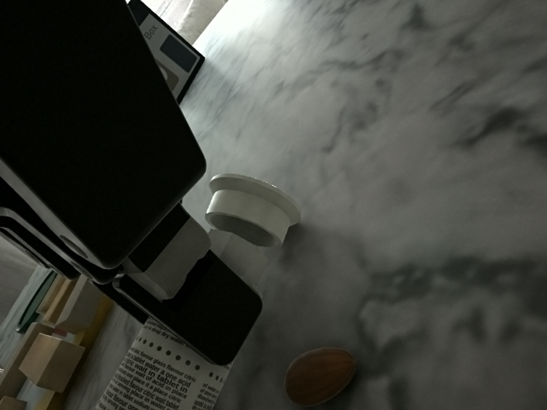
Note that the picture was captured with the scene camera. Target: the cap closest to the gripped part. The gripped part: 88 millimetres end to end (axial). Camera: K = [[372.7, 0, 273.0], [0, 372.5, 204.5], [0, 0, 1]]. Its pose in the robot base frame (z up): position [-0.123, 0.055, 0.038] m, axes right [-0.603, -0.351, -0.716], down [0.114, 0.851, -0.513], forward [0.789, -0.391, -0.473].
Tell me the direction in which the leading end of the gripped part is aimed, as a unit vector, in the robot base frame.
[0.03, -1.00, -0.09]
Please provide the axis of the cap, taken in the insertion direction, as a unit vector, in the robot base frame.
[0.00, -1.00, 0.04]
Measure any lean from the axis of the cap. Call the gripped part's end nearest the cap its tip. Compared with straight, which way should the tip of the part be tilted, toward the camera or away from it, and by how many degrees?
Toward the camera, 5.0°
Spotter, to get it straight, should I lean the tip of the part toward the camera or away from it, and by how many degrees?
Toward the camera, 5.0°
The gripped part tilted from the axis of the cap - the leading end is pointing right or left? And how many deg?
5.5° right
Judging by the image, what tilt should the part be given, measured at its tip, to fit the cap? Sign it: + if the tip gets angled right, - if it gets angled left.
-5.5°
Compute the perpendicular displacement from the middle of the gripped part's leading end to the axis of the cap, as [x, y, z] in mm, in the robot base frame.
[0.4, 0.0, -0.1]
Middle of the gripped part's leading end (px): (237, 247)
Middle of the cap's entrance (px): (243, 231)
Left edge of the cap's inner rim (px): (209, 218)
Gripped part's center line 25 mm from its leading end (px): (201, 315)
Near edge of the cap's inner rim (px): (247, 221)
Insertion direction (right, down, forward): [0.32, -0.87, 0.37]
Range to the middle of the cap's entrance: 13.1 cm
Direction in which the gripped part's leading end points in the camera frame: [0.40, -0.80, 0.46]
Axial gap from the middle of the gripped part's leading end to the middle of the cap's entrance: 6.3 mm
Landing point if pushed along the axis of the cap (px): (243, 231)
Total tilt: 7.5°
